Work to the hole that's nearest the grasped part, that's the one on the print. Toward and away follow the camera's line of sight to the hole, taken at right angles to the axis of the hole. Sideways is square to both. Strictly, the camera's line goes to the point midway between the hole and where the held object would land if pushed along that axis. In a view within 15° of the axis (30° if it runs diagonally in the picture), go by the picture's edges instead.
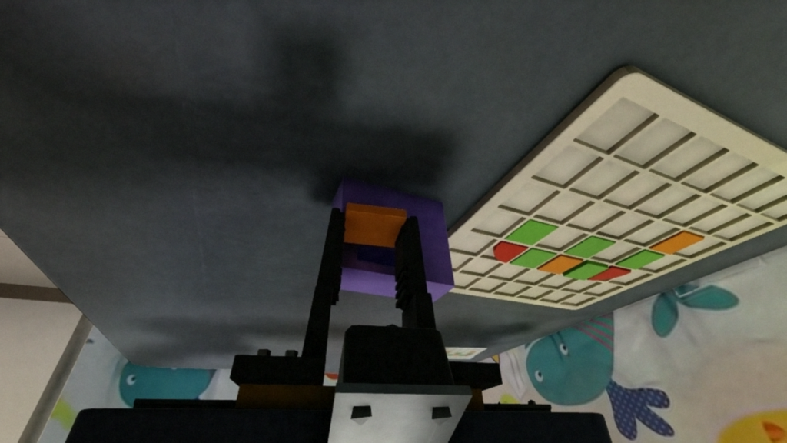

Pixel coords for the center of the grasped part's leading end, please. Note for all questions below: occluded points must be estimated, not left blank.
[368, 241]
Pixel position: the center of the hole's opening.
[385, 257]
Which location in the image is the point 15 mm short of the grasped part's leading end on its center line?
[373, 224]
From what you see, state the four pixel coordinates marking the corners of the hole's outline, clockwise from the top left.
[357, 243], [411, 254], [412, 269], [357, 260]
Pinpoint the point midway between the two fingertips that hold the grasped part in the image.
[373, 223]
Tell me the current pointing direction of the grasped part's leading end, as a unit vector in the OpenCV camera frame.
[-0.20, 0.56, 0.80]
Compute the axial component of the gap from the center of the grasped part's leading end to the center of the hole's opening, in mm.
9
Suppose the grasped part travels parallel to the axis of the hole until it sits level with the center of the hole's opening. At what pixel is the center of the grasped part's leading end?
[362, 249]
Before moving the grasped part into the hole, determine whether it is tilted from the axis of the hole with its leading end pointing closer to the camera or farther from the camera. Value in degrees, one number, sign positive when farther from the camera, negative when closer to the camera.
7
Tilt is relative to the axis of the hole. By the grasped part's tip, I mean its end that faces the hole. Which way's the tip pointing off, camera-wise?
Away from the camera.
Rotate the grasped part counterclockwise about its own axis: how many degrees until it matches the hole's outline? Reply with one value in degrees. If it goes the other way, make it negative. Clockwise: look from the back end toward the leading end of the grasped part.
2
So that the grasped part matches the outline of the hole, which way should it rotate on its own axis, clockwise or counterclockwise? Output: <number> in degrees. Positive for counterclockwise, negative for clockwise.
2
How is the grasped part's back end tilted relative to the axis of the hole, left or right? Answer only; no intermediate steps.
Left
